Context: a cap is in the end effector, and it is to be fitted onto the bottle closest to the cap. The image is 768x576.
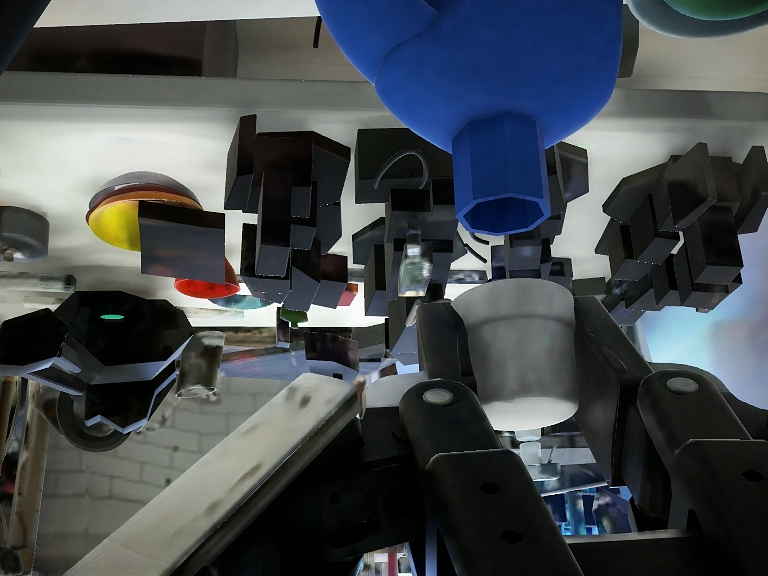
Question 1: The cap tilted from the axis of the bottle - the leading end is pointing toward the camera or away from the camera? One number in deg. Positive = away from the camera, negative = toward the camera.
+5

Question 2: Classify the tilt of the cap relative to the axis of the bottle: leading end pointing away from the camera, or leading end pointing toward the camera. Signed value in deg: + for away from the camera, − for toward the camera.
+5

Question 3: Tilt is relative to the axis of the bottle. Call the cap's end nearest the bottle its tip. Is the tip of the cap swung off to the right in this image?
No.

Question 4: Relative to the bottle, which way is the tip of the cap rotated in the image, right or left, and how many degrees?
Left, 2 degrees

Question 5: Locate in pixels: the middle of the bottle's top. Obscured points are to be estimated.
(503, 215)

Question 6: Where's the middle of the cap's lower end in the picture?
(509, 306)

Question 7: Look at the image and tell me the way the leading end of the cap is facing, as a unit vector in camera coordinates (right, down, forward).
[-0.04, -0.89, 0.46]

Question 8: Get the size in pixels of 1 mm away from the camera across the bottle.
2.1

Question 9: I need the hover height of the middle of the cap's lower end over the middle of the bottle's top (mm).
21 mm

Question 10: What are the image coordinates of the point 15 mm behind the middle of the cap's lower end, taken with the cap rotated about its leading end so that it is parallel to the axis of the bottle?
(515, 378)

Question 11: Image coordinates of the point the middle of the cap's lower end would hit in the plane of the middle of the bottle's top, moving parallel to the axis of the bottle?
(502, 215)

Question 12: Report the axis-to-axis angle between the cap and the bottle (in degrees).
6°
